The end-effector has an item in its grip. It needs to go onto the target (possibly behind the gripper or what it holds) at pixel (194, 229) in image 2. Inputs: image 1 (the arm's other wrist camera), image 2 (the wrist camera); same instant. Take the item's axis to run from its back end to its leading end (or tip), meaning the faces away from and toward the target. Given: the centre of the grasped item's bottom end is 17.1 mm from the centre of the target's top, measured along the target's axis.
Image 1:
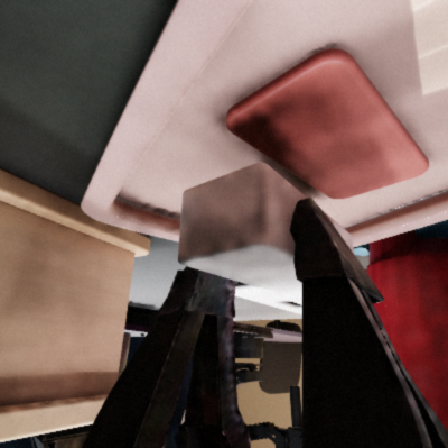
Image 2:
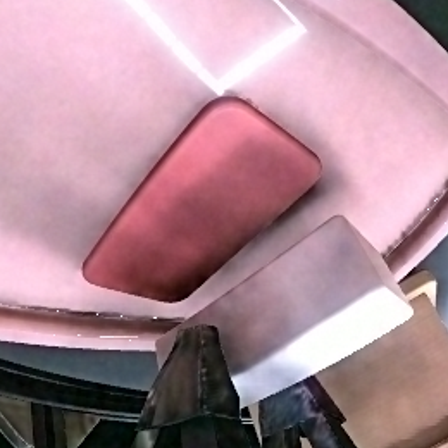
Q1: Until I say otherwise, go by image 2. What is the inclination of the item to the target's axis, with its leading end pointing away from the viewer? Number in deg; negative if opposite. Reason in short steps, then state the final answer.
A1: If it were straight, the item would be seen about 62° from end-on
It's seen about 61° from end-on
Its back end leans 62 - 61 = 1° toward the viewer, so its leading end points away from the viewer
Final answer: 1

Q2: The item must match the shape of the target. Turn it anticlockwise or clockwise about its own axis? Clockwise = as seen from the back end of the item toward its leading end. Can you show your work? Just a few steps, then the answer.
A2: Across its leading end, its midline runs from [186, 345] to [358, 231]
Matched to the target, that would run from [195, 347] to [351, 225]
So it's rolled about 7° clockwise
Final answer: Anticlockwise

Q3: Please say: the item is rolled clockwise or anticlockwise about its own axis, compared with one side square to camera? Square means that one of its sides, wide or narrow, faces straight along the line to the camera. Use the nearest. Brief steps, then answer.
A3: Across its leading end, its midline runs from [186, 345] to [358, 231]
Square to the camera, that would run from [156, 331] to [366, 258]
So it's rolled about 28° anticlockwise
Final answer: Anticlockwise

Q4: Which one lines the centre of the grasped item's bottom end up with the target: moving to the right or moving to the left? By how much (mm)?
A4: Left, 13.5 mm

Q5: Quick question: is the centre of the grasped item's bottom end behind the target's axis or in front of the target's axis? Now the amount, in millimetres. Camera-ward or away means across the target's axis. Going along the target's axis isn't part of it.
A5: Behind, 20.1 mm

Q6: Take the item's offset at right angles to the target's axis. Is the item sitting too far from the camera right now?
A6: Yes
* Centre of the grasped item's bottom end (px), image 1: [279, 212]
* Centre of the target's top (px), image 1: [336, 151]
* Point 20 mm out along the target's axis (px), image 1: [342, 203]
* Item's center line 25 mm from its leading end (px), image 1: [282, 278]
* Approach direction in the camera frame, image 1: [0.02, -0.93, 0.36]
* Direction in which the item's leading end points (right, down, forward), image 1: [0.00, -0.93, 0.37]
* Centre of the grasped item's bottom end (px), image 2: [262, 297]
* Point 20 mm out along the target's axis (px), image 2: [208, 286]
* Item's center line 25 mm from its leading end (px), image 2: [288, 370]
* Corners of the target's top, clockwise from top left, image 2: [226, 89], [333, 169], [179, 307], [74, 282]
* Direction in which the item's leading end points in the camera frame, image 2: [-0.28, -0.70, 0.66]
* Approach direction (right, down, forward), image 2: [-0.30, -0.71, 0.64]
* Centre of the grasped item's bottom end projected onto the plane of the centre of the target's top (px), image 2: [247, 254]
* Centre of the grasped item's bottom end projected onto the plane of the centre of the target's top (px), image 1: [278, 172]

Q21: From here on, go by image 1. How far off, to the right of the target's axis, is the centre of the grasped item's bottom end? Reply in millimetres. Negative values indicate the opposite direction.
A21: -21.8

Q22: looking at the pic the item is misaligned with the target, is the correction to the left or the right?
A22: to the right
